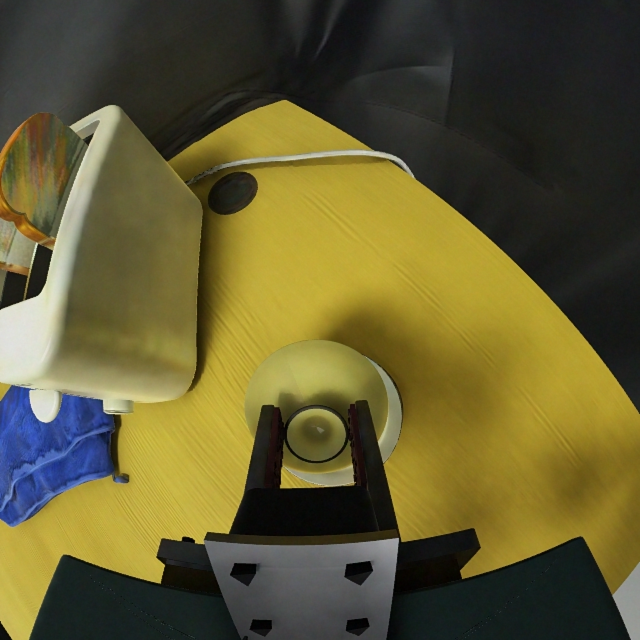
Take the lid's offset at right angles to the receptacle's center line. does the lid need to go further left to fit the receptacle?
no

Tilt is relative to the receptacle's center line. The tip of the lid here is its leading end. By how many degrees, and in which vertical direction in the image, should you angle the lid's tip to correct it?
19° down

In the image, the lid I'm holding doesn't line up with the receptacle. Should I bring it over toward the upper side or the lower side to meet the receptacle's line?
lower

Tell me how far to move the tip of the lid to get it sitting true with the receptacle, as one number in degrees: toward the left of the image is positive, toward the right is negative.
-8°

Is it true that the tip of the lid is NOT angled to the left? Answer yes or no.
no

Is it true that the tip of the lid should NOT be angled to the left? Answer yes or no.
yes
